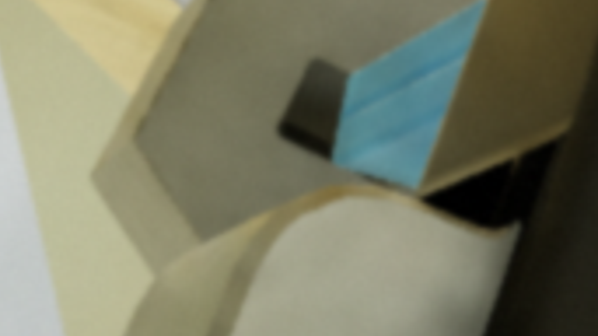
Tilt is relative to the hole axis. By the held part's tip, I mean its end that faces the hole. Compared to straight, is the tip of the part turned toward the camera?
Yes
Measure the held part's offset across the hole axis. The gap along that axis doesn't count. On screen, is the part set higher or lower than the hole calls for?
lower
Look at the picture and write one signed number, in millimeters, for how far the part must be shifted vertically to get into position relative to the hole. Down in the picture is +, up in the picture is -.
-3.2 mm
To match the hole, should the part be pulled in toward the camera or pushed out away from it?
Pushed out
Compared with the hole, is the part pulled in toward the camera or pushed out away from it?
Pulled in
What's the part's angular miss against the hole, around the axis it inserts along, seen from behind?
12 degrees counterclockwise
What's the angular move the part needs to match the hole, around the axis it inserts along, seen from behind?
12 degrees clockwise
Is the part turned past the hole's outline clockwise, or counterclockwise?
counterclockwise
